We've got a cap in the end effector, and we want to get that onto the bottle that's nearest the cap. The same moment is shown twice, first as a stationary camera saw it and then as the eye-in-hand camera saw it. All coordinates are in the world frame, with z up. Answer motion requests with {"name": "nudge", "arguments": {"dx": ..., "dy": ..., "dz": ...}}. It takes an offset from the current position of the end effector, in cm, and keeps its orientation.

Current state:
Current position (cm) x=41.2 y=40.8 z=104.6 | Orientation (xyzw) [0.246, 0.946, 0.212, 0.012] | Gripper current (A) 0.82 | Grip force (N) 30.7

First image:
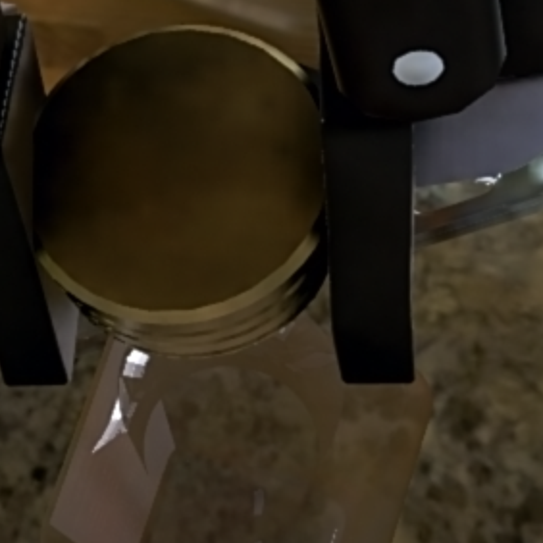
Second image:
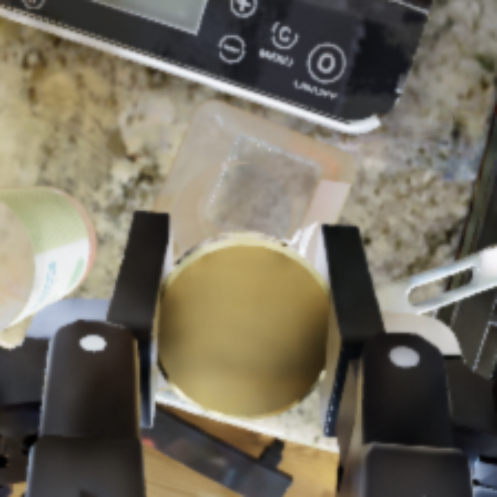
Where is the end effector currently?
x=41.2 y=40.8 z=104.6

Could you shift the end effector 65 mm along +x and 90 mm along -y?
{"name": "nudge", "arguments": {"dx": 6.5, "dy": -9.0, "dz": 0.0}}
